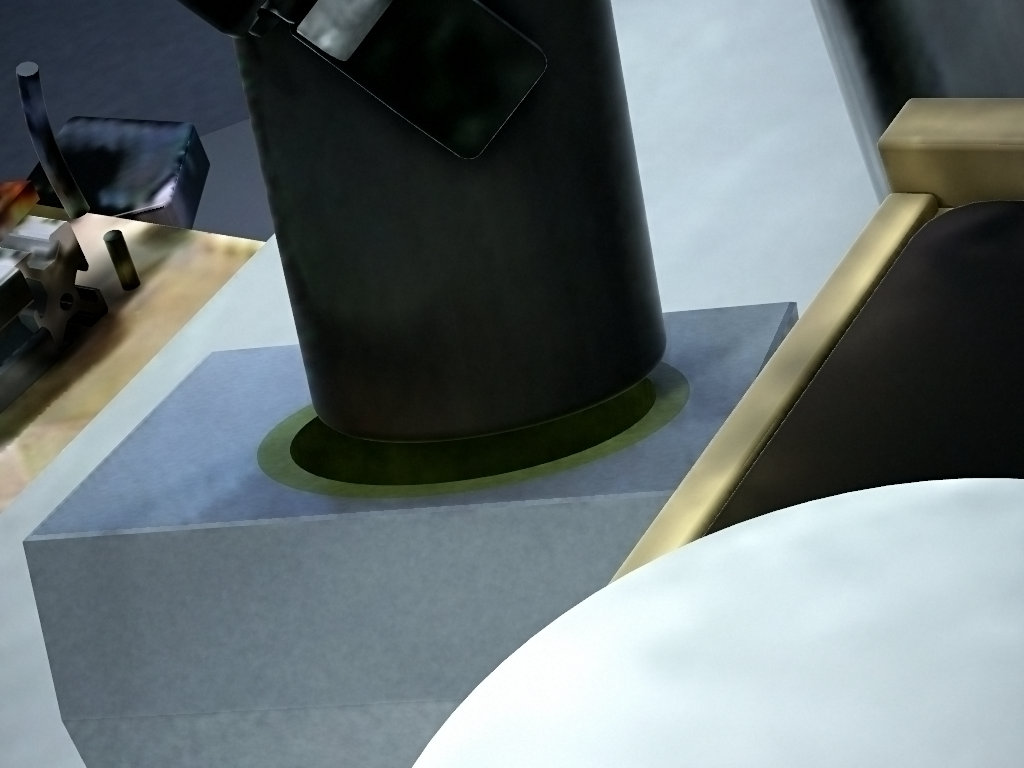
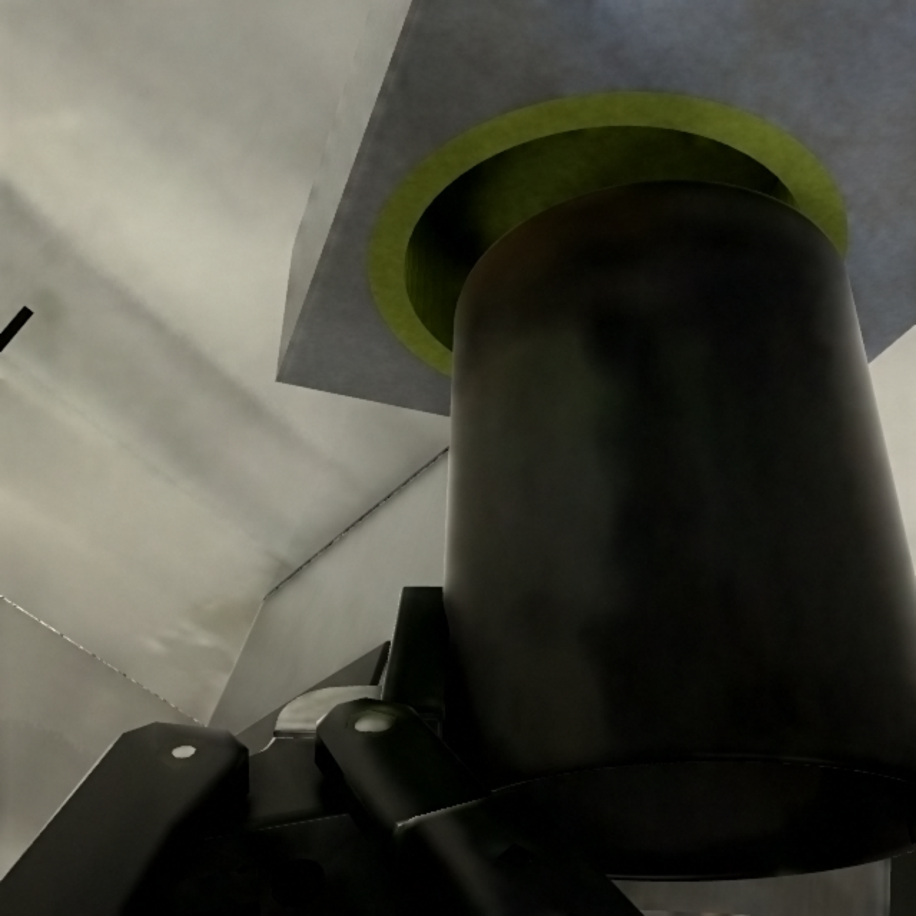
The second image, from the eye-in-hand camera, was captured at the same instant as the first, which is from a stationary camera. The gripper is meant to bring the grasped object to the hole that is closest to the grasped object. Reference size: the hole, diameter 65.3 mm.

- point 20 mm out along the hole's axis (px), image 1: [454, 311]

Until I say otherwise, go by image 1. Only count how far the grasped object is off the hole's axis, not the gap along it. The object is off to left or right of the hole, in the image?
Right

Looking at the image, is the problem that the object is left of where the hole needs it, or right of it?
It's right of it.
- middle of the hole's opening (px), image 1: [472, 418]
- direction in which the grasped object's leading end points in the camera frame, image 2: [0.02, -0.85, 0.52]
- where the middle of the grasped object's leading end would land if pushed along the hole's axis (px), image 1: [495, 401]
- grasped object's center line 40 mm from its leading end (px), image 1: [450, 168]
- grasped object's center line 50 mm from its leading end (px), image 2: [669, 590]

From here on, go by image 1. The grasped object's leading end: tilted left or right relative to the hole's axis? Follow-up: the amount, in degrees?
right, 1°

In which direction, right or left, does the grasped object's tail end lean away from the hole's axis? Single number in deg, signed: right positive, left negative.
-1
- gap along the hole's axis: 3.4 mm
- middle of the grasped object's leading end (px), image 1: [492, 383]
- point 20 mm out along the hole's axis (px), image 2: [607, 379]
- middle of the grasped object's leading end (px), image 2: [645, 313]
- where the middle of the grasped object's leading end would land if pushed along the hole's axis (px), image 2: [644, 297]

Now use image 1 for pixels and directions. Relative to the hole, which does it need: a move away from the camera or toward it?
toward

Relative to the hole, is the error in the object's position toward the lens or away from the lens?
Away from the lens
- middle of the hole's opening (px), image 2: [601, 278]
